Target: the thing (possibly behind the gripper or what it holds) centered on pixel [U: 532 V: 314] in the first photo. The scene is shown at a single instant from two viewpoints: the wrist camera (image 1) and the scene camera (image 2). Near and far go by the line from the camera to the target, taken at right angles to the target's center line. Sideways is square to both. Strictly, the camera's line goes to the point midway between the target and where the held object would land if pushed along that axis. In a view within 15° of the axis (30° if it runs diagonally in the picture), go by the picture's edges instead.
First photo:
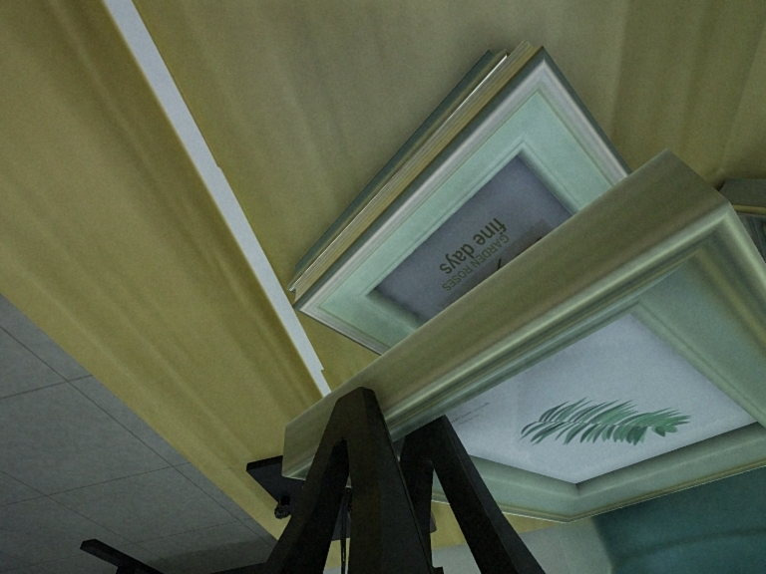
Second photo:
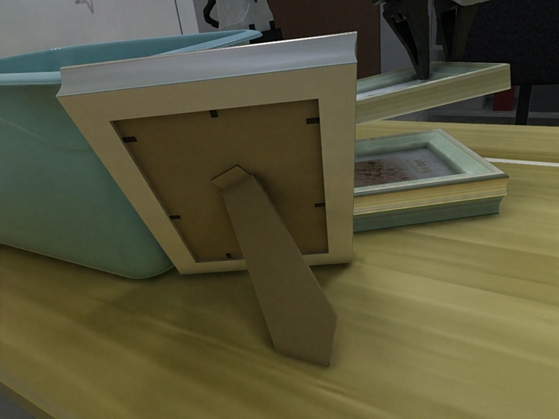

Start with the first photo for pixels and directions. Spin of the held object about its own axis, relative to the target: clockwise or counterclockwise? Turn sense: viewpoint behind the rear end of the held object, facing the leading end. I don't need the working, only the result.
Counterclockwise
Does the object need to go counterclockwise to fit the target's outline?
No
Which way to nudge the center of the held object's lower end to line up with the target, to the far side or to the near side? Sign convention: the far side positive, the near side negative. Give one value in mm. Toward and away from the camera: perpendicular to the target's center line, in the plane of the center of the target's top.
-5.7
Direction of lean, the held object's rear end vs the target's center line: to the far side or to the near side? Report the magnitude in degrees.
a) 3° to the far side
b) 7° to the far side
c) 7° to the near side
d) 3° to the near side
b
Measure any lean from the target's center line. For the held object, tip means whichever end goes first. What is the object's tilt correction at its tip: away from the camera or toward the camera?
The tip needs 7° away from the camera.
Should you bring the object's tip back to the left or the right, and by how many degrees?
The left, 5°
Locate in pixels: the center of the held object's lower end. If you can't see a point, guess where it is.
(579, 408)
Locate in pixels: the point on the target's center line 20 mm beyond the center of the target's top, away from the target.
(548, 343)
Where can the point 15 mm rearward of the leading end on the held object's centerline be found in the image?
(596, 443)
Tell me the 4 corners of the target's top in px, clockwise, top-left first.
(546, 52), (736, 317), (525, 436), (294, 310)
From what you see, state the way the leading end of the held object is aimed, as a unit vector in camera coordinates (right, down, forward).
[-0.09, -0.73, 0.68]
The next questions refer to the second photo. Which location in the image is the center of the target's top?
(373, 159)
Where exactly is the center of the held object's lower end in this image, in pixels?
(366, 107)
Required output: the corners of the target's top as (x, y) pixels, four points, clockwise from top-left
(274, 149), (441, 127), (507, 173), (282, 202)
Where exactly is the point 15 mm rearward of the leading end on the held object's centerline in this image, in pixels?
(364, 91)
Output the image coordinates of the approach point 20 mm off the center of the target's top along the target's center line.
(373, 140)
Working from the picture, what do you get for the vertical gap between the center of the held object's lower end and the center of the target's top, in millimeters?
51.7 mm
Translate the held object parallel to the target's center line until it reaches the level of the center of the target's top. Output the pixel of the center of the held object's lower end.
(367, 159)
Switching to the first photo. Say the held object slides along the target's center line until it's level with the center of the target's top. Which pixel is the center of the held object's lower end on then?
(532, 322)
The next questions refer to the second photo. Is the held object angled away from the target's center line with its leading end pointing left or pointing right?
Right
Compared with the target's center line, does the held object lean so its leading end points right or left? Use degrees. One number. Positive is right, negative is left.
7
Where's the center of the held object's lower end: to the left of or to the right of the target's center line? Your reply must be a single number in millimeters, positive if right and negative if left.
-5.6
